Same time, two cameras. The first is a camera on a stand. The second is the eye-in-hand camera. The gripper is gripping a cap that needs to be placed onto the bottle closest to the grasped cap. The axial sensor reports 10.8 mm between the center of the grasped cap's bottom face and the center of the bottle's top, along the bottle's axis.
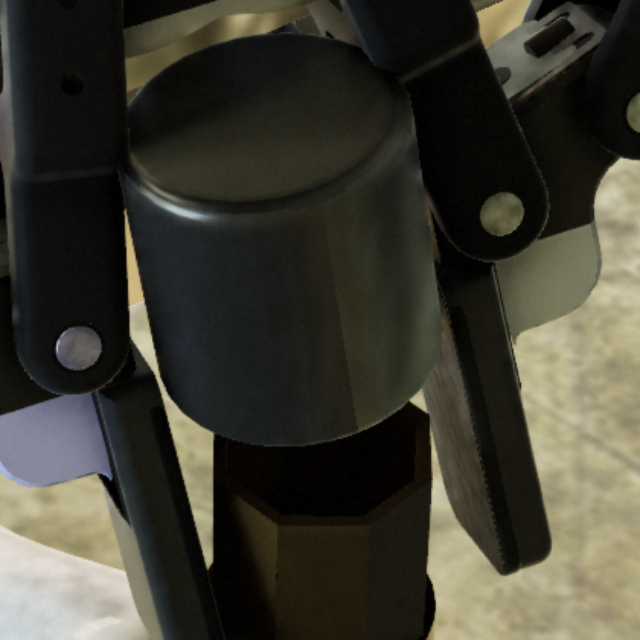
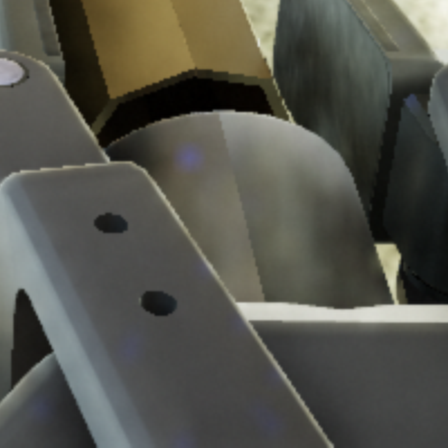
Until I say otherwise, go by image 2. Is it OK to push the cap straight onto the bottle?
Not yet. Swing the cap's tail end 5° right and 7° away from the camera, pivoting on its leading end. Shift the cap 4 mm away from the camera. Then push it straight on.
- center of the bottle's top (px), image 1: [322, 446]
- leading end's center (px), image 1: [302, 356]
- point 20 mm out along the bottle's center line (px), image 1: [326, 313]
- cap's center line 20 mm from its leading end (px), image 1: [277, 214]
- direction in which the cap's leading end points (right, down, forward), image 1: [0.12, 0.74, 0.66]
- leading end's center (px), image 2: [203, 201]
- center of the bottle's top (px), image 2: [183, 137]
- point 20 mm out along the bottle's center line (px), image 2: [234, 294]
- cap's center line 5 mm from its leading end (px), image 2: [212, 239]
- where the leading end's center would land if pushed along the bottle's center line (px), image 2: [177, 120]
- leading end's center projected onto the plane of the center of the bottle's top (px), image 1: [300, 426]
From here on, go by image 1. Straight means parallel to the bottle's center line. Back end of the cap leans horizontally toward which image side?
Left
